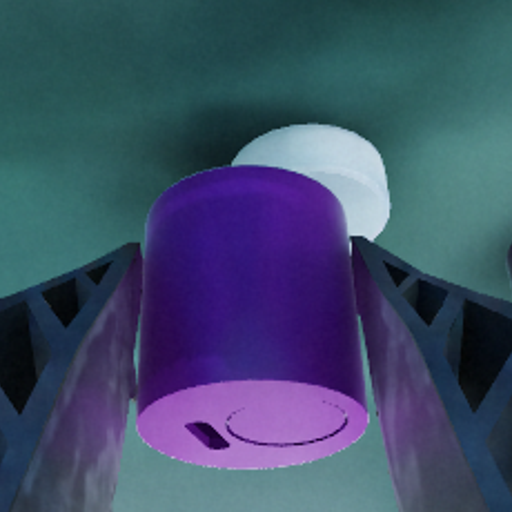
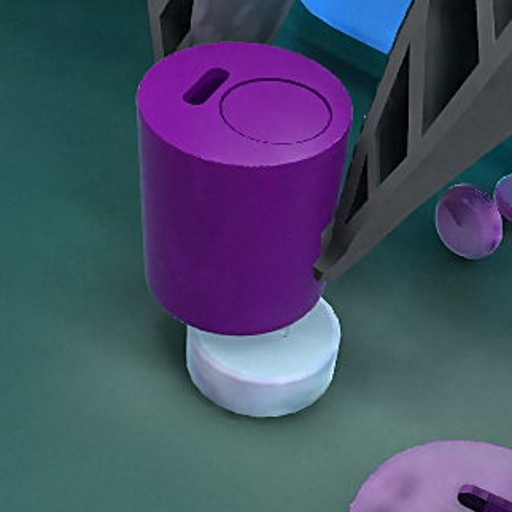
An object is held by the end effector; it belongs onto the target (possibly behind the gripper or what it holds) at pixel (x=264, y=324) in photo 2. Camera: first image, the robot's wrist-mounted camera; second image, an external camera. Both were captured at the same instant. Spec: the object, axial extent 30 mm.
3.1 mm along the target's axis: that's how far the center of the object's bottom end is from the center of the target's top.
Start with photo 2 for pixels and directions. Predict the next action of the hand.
Move the object 5 mm right and 8 mm toward the camera. Then slide it straight on.
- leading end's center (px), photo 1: (246, 227)
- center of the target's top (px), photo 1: (309, 219)
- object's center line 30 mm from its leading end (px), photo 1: (252, 429)
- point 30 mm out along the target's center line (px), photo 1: (324, 410)
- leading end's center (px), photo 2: (236, 270)
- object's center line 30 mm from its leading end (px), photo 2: (245, 99)
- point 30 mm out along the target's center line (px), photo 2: (284, 157)
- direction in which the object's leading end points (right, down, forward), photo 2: [-0.10, 0.65, 0.75]
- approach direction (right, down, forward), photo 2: [-0.12, 0.67, 0.73]
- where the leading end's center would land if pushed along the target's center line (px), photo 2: (235, 285)
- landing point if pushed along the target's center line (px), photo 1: (246, 209)
